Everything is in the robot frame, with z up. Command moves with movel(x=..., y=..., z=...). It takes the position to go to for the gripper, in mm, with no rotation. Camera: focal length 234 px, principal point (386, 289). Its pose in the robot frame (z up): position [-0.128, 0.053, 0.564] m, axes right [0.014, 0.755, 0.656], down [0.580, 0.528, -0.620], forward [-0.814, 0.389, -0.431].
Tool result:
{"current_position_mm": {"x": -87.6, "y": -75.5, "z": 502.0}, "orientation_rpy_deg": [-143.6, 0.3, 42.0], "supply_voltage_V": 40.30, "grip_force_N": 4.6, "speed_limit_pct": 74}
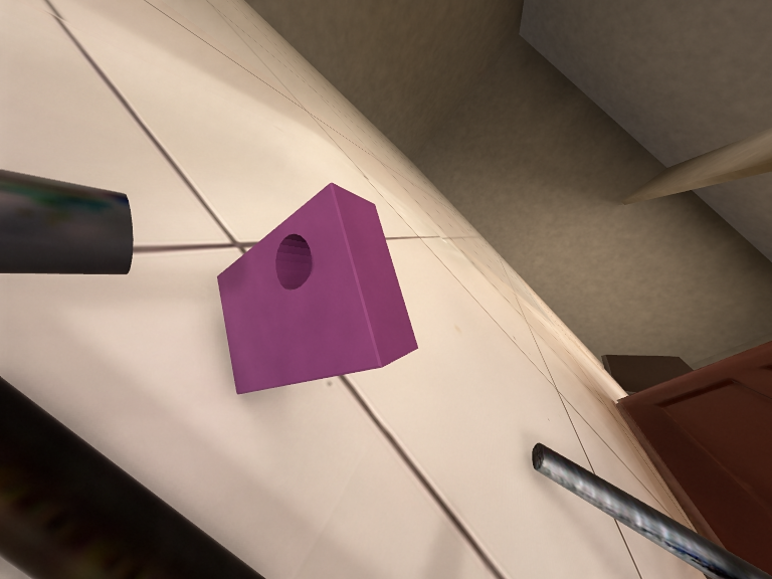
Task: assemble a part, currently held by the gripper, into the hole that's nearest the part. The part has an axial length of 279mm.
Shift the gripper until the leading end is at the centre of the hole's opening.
movel(x=-105.5, y=-43.8, z=507.1)

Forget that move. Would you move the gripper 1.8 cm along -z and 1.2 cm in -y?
movel(x=-87.6, y=-87.5, z=484.0)
